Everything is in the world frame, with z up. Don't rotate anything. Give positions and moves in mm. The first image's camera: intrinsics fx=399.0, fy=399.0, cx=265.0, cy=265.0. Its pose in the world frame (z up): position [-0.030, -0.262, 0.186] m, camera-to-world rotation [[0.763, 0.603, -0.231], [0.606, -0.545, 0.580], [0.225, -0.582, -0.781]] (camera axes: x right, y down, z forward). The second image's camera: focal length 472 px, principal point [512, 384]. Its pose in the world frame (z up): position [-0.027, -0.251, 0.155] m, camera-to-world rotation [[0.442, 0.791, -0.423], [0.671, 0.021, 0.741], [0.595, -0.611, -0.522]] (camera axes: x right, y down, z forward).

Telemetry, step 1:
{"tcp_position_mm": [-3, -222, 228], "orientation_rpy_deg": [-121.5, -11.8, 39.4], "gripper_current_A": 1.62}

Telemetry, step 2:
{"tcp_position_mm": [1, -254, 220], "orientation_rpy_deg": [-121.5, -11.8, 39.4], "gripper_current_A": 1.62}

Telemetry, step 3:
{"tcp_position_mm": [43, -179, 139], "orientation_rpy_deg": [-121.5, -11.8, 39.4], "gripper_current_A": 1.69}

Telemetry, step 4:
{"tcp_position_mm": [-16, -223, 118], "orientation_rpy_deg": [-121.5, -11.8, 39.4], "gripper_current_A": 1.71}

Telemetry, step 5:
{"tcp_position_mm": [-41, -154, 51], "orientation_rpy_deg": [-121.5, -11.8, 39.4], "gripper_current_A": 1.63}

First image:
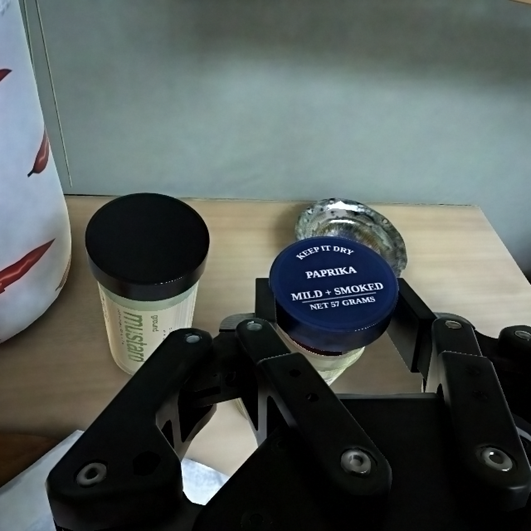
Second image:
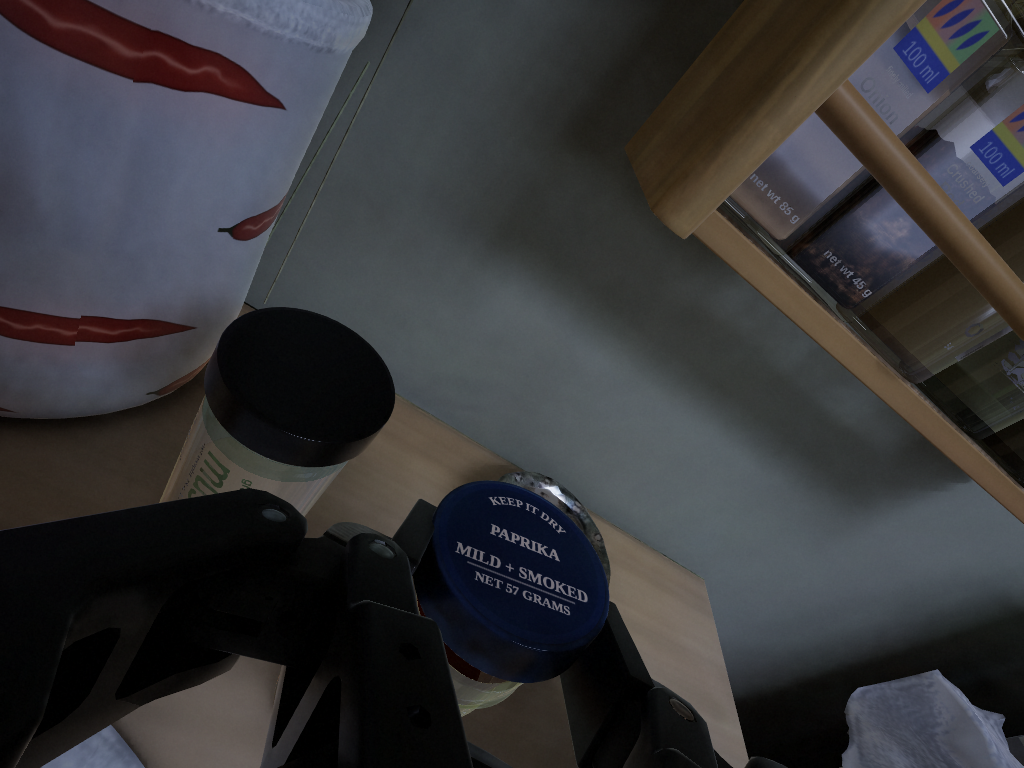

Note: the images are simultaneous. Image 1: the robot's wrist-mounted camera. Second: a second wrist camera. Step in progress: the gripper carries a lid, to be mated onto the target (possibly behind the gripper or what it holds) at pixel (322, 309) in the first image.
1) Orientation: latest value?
[-121.5, -11.8, 39.4]

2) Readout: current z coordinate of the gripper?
51

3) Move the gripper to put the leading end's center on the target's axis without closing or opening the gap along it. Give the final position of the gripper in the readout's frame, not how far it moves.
[-41, -155, 51]
